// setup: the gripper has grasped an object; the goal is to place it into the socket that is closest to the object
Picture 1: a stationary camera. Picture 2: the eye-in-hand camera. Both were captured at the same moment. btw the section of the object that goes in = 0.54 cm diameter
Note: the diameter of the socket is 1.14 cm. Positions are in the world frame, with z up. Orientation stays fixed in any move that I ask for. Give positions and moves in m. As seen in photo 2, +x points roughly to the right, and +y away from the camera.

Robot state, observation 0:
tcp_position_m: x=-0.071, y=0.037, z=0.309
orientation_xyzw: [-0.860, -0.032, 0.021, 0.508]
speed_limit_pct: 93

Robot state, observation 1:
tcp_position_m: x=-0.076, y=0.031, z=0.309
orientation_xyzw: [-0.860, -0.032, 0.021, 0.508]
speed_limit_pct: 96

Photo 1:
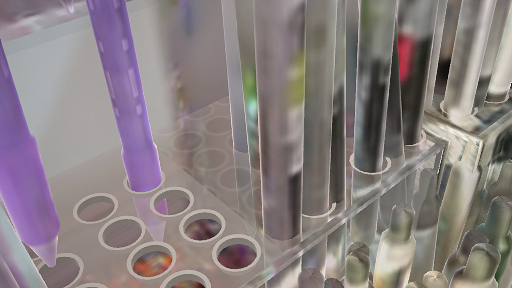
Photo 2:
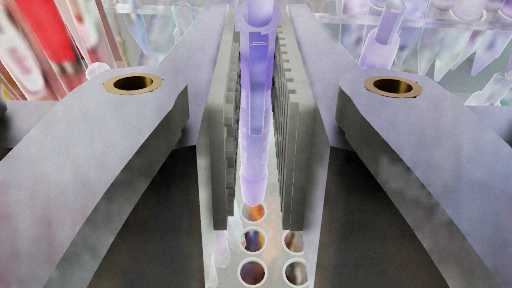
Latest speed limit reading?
96%
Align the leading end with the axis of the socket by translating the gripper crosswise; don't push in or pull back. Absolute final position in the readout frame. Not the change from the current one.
x=-0.076, y=0.029, z=0.309
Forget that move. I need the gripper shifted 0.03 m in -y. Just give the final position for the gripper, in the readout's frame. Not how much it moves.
x=-0.076, y=0.001, z=0.309
